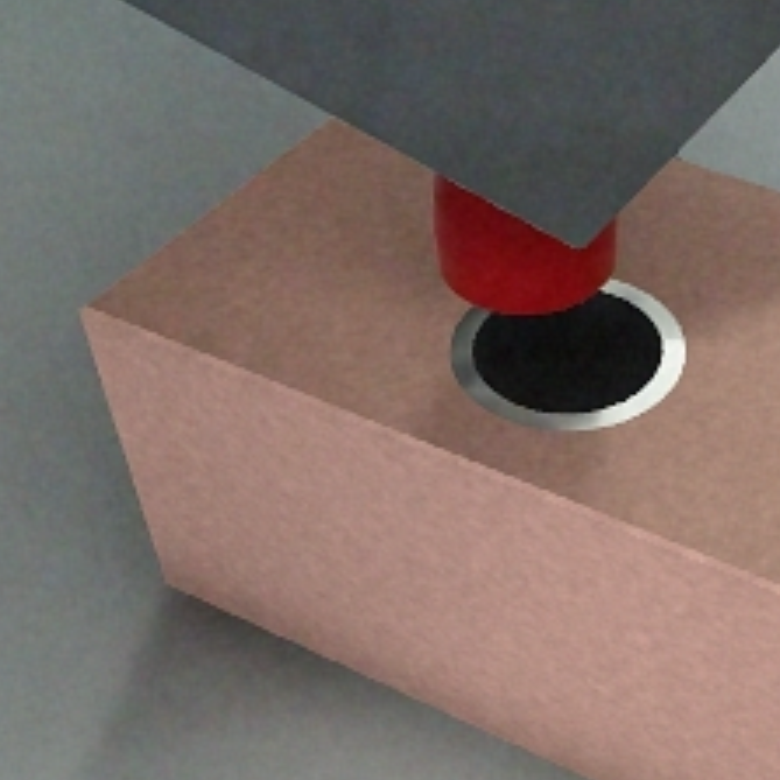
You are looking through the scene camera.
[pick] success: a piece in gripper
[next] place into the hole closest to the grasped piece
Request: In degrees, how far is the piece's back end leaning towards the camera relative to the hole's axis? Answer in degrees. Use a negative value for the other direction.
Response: +1
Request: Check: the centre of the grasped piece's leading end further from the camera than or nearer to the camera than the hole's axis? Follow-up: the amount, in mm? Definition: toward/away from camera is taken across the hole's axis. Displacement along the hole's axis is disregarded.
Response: Further, 1.9 mm
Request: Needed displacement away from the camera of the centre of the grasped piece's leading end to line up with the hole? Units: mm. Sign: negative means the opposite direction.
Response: -1.9
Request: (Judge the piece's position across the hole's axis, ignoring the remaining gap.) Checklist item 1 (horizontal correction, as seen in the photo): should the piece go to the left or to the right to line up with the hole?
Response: Right
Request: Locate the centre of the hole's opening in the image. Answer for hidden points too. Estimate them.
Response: (568, 347)
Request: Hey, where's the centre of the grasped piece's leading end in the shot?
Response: (528, 257)
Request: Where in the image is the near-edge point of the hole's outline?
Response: (571, 414)
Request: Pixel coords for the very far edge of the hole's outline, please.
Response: (566, 286)
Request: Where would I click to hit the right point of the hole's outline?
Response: (663, 345)
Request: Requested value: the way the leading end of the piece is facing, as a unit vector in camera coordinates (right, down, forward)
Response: [-0.05, 0.73, 0.68]
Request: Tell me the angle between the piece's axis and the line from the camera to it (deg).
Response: 51°
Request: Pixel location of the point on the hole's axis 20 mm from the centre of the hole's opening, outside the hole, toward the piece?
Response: (566, 143)
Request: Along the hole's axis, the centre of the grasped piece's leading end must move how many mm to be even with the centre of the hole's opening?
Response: 8.0 mm
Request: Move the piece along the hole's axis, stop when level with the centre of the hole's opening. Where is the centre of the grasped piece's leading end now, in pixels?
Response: (531, 333)
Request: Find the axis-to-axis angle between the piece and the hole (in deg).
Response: 1°
